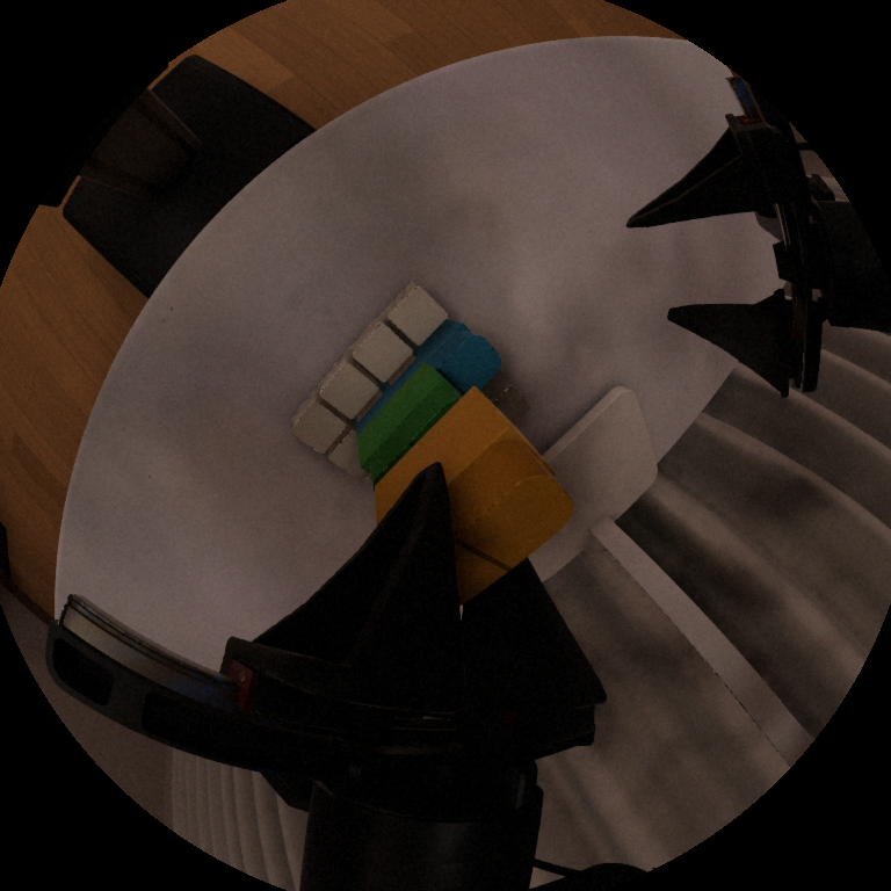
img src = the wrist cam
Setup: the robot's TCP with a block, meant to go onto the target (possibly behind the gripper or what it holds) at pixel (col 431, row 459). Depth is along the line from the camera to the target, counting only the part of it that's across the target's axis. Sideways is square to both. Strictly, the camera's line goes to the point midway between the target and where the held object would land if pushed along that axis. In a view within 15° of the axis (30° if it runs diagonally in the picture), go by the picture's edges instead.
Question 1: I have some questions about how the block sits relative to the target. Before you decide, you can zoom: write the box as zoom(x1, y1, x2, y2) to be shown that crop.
zoom(320, 310, 640, 630)
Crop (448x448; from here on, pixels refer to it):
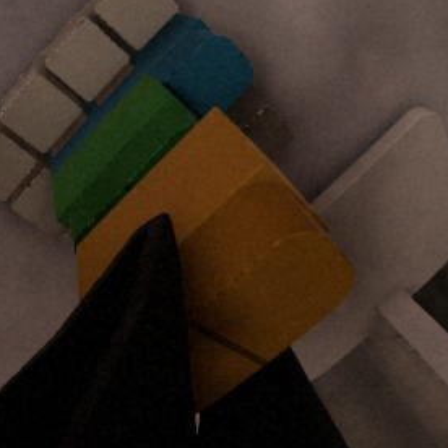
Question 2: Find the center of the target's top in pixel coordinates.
[155, 209]
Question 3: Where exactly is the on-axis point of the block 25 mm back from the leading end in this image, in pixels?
[194, 254]
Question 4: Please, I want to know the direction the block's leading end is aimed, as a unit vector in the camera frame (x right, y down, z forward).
[-0.20, -0.48, 0.85]
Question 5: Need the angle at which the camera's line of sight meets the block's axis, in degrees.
33°
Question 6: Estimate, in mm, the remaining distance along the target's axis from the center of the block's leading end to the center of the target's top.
7 mm
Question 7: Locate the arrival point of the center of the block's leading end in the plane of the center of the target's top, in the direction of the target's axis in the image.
[168, 196]
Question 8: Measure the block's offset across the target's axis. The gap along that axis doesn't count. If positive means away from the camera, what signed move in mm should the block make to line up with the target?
+1 mm
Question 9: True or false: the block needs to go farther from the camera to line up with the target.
True
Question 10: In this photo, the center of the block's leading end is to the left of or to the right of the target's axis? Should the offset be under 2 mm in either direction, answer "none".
Right
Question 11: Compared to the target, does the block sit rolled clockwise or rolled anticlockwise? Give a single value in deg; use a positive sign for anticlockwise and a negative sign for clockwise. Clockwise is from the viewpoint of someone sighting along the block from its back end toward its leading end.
+1
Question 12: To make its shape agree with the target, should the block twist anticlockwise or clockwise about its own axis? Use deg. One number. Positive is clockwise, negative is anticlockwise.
+1
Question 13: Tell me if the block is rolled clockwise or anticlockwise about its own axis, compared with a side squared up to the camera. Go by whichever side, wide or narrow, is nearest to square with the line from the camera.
Anticlockwise
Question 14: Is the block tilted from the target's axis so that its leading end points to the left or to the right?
Right
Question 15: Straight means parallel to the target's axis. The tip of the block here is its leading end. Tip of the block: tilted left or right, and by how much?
Right by 6°
